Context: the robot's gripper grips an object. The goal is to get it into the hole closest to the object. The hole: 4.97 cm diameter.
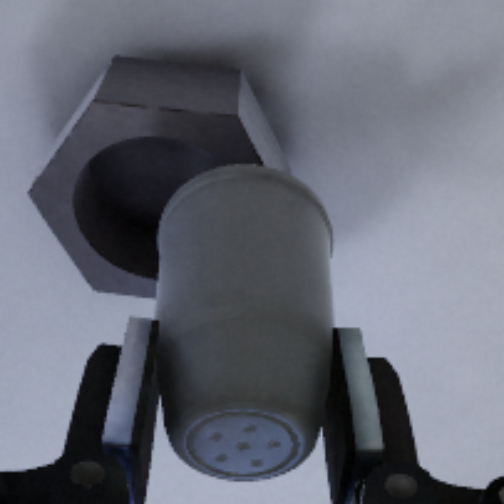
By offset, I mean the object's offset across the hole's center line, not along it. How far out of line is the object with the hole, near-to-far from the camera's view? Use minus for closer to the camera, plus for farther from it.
-6.1 mm

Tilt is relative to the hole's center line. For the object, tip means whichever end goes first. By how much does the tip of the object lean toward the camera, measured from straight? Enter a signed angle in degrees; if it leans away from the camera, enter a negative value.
-1.7°

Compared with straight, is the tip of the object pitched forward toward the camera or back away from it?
The tip is pitched back away from the camera.

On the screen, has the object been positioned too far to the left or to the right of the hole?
It has been positioned too far to the right.

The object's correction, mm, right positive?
-24.0 mm
